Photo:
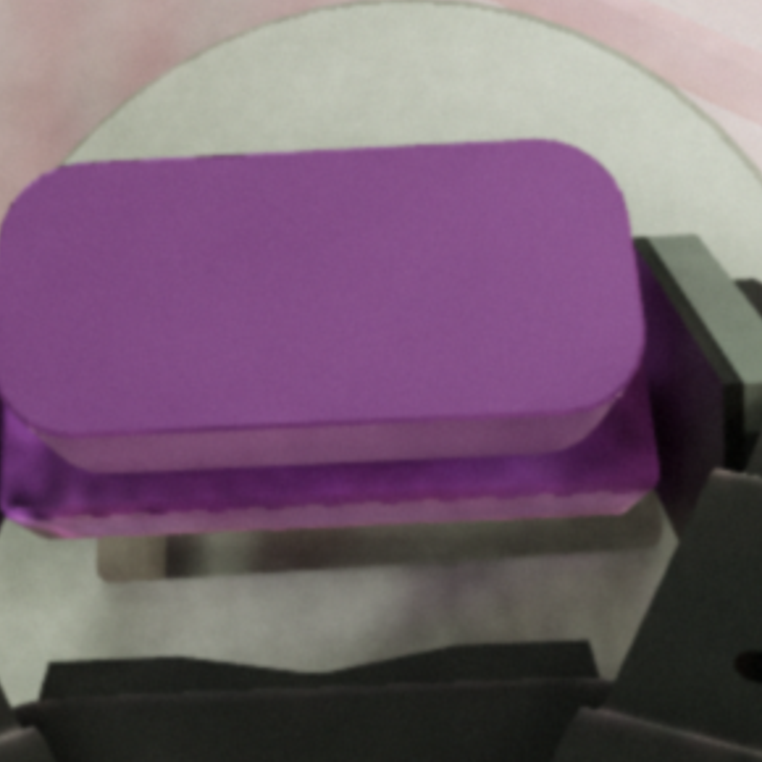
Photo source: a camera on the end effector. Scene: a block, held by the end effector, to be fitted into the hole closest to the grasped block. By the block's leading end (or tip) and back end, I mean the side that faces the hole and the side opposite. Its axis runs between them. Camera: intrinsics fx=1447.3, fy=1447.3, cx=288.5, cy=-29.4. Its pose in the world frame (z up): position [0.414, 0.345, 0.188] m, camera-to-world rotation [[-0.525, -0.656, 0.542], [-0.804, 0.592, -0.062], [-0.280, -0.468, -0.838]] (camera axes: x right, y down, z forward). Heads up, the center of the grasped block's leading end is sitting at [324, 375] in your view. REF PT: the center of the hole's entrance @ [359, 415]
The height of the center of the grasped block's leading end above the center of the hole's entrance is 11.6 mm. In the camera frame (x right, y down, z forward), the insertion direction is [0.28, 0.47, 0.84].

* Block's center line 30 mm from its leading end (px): [316, 305]
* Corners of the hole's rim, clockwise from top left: [106, 305], [622, 247], [665, 547], [95, 583]
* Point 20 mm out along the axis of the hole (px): [313, 374]
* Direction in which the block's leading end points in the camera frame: [0.05, 0.46, 0.89]
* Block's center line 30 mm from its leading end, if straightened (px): [240, 299]
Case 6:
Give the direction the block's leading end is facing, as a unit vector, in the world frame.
[0.15, 0.18, -0.97]
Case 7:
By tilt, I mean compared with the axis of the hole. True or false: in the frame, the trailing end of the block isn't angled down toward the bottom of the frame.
False
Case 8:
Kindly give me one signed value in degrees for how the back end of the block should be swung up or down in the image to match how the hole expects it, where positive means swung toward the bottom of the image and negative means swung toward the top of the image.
-2°
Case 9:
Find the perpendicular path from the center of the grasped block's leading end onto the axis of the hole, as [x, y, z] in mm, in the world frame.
[-2.2, 0.2, 0.0]
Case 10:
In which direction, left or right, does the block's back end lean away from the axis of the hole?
Right
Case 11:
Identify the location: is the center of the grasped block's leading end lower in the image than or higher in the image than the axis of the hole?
Higher
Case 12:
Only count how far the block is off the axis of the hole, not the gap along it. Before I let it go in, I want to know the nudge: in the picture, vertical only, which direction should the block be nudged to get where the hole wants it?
Down
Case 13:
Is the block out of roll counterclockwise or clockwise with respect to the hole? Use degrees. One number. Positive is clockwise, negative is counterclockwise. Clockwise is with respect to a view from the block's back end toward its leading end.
0
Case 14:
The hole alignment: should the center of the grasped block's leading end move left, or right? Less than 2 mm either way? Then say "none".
none
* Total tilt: 14 degrees
